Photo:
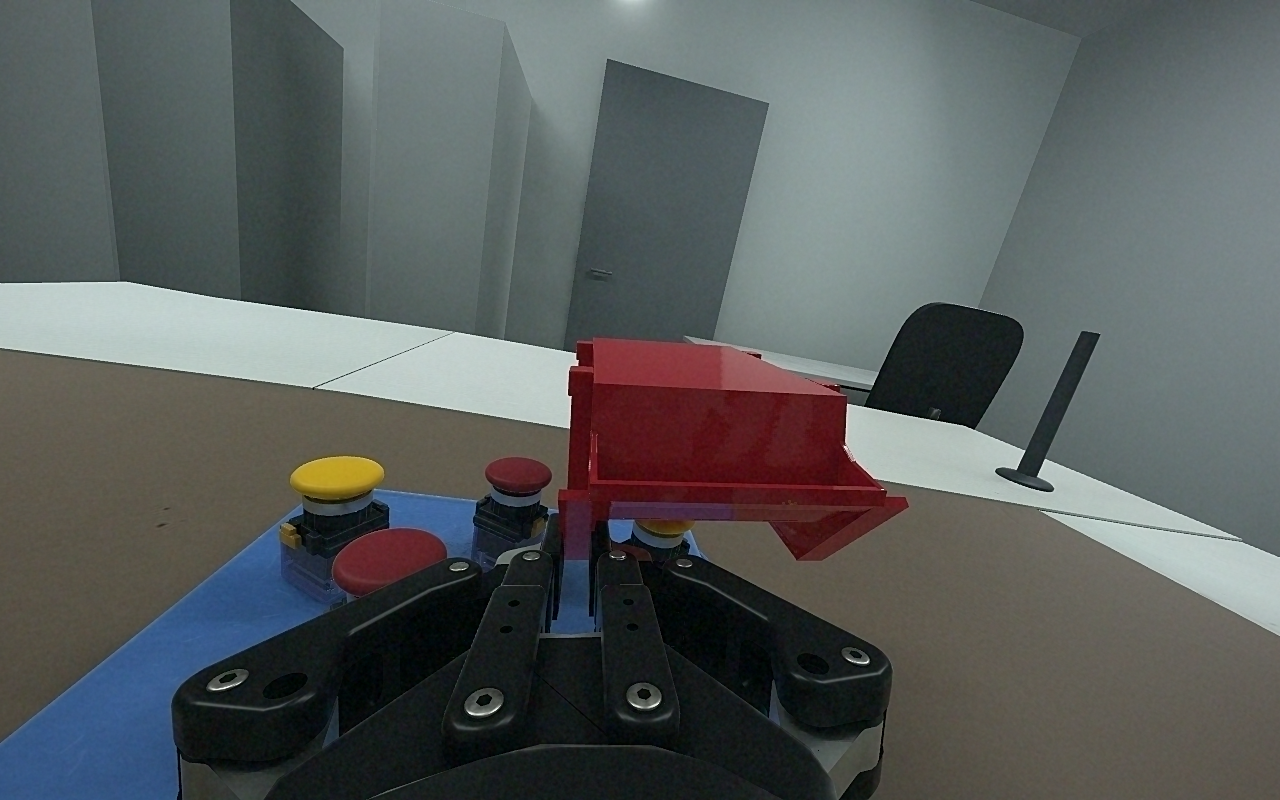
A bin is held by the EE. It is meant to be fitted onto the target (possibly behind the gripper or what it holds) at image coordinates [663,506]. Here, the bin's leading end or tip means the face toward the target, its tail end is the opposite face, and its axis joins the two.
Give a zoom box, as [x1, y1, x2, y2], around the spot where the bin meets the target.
[500, 320, 860, 680]
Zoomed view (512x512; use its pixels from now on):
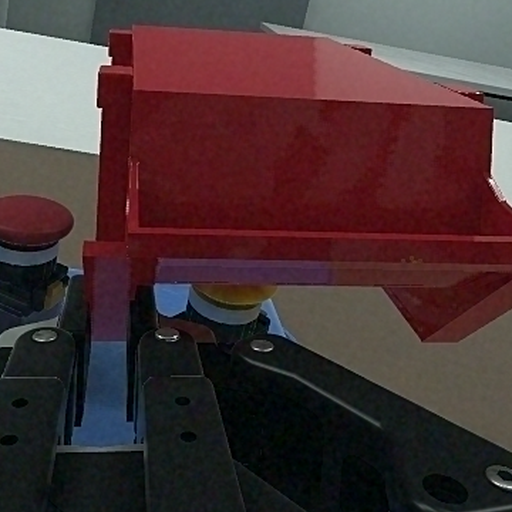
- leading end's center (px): (239, 236)
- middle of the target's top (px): (232, 264)
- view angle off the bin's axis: 65°
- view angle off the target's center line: 63°
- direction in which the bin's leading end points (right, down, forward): [-0.08, 0.97, 0.24]
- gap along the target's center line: 13.7 mm
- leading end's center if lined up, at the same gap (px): (239, 234)
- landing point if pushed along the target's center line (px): (232, 267)
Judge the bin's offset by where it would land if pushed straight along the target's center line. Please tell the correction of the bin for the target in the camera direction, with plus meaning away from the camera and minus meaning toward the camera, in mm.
+2.2 mm
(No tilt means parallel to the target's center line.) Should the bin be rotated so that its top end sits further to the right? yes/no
yes
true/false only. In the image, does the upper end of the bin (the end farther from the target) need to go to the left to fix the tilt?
false
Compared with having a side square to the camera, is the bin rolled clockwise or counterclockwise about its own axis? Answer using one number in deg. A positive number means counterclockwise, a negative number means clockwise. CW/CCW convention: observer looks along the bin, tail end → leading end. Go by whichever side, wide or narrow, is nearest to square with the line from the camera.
12
